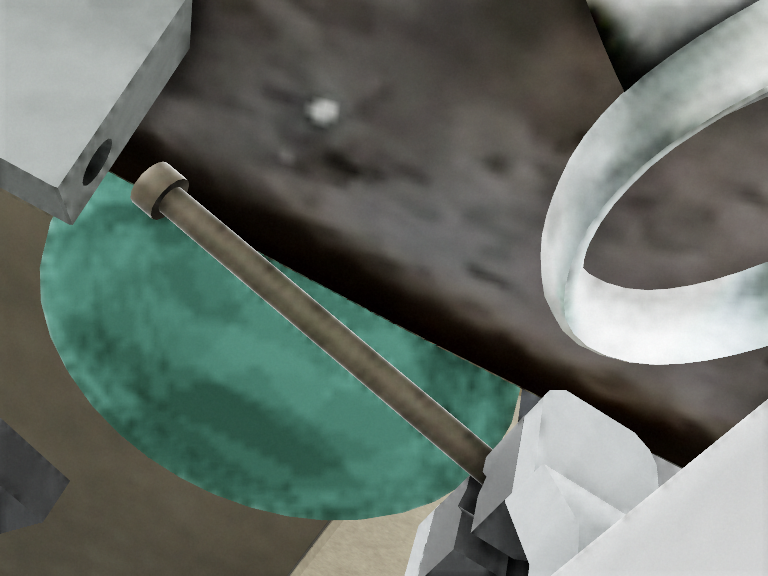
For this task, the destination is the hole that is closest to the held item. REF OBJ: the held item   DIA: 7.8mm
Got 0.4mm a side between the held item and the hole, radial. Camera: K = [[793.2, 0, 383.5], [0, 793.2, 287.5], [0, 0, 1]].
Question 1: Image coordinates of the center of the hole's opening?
x=97, y=162
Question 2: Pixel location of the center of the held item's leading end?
x=149, y=182
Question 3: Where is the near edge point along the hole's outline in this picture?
x=91, y=158
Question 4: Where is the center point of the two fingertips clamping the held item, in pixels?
x=532, y=473
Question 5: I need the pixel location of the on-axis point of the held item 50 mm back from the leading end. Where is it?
x=402, y=395
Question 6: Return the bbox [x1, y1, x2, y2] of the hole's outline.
[82, 138, 111, 185]
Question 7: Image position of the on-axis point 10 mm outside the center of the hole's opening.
x=153, y=193
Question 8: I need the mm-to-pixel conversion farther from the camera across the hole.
1.6
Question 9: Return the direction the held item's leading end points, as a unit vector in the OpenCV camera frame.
[-0.77, -0.63, 0.12]
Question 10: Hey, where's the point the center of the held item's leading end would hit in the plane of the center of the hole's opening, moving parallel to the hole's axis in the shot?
x=87, y=148
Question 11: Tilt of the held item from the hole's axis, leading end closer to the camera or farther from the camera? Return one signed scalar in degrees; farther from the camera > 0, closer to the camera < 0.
14
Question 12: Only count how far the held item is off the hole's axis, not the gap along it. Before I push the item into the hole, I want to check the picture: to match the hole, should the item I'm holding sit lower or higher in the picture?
lower
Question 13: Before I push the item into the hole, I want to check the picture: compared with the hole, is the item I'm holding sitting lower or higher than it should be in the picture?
higher
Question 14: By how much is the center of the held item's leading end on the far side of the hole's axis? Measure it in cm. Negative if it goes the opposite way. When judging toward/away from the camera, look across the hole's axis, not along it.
-0.90
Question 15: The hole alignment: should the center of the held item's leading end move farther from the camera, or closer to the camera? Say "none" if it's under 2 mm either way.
farther
